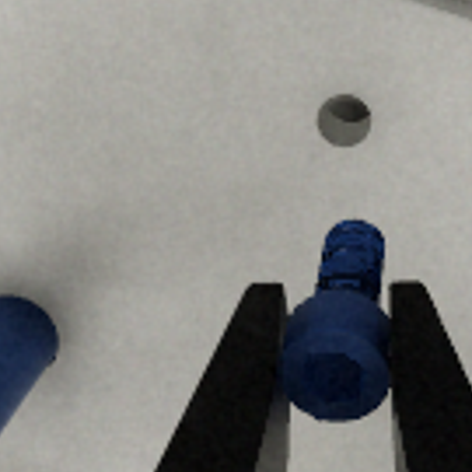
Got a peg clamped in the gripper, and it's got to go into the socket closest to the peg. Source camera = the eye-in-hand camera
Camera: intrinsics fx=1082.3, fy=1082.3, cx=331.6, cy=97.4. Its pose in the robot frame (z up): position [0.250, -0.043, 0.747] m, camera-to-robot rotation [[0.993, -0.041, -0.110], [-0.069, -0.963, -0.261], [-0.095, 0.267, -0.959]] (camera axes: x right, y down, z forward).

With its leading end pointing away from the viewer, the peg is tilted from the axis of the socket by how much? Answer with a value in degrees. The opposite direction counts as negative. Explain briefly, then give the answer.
Leading end at (355, 242)
20 mm back along its center line: (341, 330)
If it were straight, that would be at (342, 310)
The difference has a component of 19.8 px away from the viewer
At about 7.74 px/mm, that's 19.8 / 7.74 = 2.6 mm
Its tail end leans asin(2.6 / 20) = 7° that way, so its leading end points toward the viewer
=> -7

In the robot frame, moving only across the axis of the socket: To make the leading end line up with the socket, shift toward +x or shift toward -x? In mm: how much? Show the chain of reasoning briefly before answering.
Move to the right ≈ -5.7 mm, along [0.96, -0.28, 0.00]
Move away from the viewer ≈ -5.1 mm, along [-0.28, -0.96, 0.00]
x: -5.7 × 0.96 + -5.1 × -0.28 = -4.0 mm
=> 4.0 mm -x

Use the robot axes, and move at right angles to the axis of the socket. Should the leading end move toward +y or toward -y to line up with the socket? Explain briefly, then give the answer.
Move to the right ≈ -5.7 mm, along [0.96, -0.28, 0.00]
Move away from the viewer ≈ -5.1 mm, along [-0.28, -0.96, 0.00]
y: -5.7 × -0.28 + -5.1 × -0.96 = 6.5 mm
=> +y

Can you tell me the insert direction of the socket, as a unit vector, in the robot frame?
[0.00, 0.00, -1.00]

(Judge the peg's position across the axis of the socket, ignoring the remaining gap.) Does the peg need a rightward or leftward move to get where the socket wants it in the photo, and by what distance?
Leftward, 5.7 mm

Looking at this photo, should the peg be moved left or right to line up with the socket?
It should be moved left.

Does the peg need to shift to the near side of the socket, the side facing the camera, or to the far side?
near
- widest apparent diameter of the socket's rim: 54 px
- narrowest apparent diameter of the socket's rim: 51 px
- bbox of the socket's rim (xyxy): [317, 95, 371, 146]
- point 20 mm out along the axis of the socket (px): (332, 160)
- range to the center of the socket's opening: 17.8 cm
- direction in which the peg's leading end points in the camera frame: [0.10, -0.39, 0.92]
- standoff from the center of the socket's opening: 35.7 mm
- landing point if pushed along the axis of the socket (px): (371, 157)
